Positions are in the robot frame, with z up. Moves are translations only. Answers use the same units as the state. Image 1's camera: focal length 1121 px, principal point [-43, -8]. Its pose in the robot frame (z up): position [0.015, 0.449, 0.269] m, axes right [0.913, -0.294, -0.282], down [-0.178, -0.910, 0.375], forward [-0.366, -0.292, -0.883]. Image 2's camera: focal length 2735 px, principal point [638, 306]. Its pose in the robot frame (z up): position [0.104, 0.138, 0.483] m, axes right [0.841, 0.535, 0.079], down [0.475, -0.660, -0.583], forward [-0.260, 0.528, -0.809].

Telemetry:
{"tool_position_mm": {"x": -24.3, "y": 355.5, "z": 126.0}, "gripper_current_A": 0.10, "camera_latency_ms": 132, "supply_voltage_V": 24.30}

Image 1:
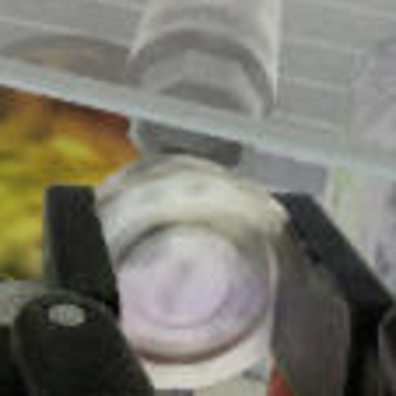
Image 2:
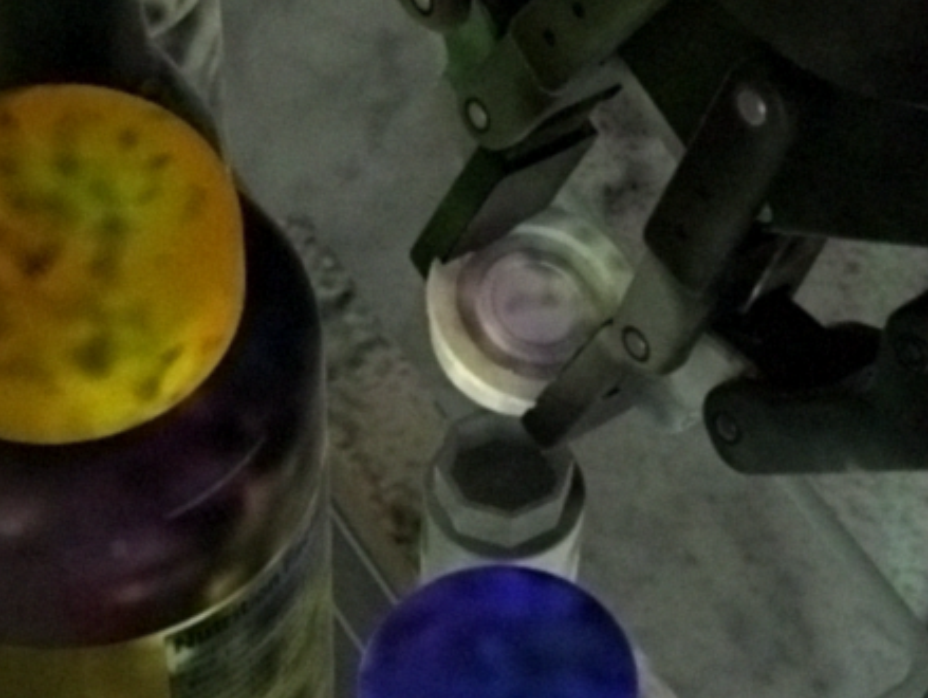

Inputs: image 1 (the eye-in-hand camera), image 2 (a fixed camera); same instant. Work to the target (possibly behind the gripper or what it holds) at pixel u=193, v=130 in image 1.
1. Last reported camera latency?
132 ms
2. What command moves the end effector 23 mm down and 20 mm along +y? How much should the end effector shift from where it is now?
{"x": 0.0, "y": 20.0, "z": -23.0}
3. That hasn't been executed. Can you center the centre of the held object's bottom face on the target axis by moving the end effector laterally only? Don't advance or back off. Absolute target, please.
{"x": -24.0, "y": 354.5, "z": 126.0}
